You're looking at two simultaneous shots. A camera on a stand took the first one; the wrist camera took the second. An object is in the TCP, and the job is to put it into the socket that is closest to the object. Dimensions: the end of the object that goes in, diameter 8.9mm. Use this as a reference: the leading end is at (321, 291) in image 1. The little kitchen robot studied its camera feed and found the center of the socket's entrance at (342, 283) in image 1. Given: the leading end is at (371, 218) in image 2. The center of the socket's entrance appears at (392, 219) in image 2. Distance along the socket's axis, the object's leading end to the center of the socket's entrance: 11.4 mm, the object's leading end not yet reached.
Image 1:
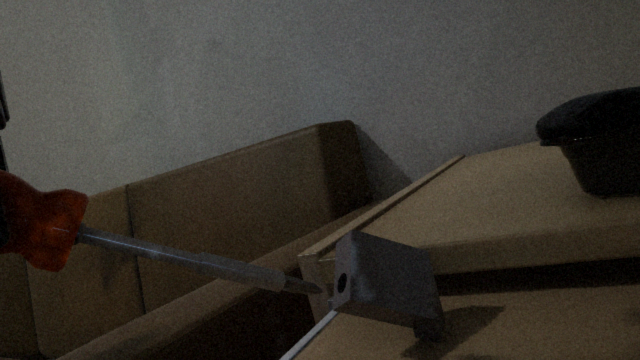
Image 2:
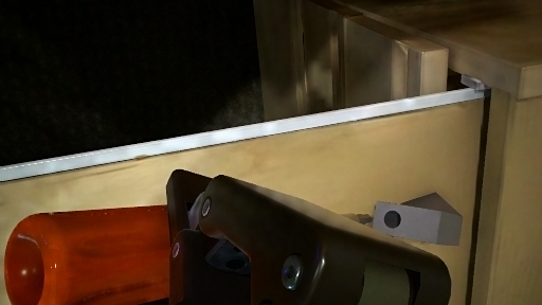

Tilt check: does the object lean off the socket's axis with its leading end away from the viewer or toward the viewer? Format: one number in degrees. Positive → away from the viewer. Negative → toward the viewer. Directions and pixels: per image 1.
9
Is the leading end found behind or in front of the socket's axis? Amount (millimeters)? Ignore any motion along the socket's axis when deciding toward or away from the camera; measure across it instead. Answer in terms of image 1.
In front, 4 mm
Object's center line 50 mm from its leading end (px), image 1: (221, 267)
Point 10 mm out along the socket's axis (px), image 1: (323, 278)
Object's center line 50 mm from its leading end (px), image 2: (322, 226)
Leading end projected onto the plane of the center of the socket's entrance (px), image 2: (379, 219)
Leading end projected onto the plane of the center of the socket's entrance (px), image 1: (343, 296)
